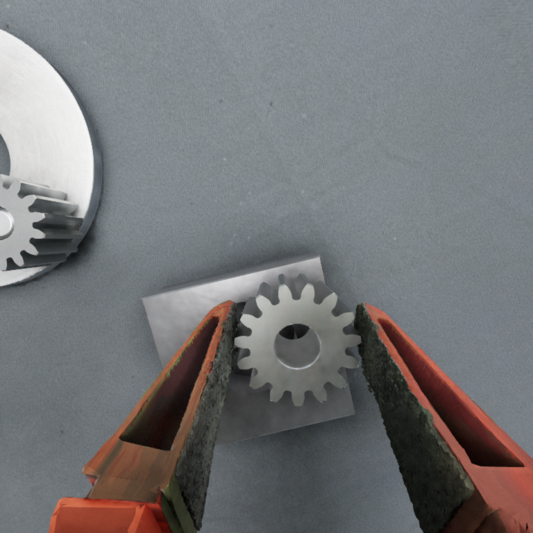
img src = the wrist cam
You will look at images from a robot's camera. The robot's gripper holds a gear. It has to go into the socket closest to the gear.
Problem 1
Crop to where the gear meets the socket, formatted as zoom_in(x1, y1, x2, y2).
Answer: zoom_in(110, 160, 410, 460)
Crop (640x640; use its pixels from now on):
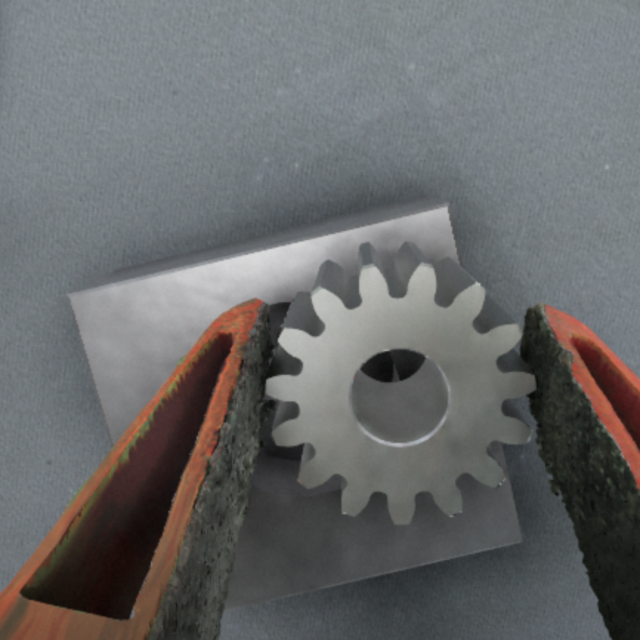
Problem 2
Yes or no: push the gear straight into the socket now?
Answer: No. Tilt the gear's tail end 3.0° to the right, pivoting on its leading end. Shift the gear 19.8 mm to the left and 15.9 mm away from the viewer. Then push it straight in.
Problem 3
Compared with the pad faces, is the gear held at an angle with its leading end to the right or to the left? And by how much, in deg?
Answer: left, 0.2°
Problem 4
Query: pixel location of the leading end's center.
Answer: (389, 345)
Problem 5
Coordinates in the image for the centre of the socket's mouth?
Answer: (300, 400)
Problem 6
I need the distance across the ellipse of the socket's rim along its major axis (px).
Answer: 203 px
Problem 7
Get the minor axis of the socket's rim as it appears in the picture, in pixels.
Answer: 194 px
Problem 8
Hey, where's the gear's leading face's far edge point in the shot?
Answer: (396, 446)
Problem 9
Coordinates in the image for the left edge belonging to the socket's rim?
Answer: (198, 409)
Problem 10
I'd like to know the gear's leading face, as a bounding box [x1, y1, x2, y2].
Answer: [283, 241, 495, 446]
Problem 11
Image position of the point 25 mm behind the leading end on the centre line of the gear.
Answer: (399, 397)
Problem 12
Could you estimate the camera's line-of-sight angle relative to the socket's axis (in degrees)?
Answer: 23.8°
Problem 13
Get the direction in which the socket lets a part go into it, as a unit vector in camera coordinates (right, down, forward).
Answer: [-0.02, -0.11, 0.99]
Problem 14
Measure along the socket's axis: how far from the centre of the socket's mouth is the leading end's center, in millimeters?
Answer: 13.6 mm
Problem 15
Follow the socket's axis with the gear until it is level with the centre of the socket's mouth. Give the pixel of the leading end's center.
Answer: (382, 325)
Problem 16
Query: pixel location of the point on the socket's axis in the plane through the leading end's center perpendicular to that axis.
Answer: (297, 429)
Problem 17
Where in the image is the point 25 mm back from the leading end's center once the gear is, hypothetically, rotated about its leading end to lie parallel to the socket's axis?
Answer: (408, 397)
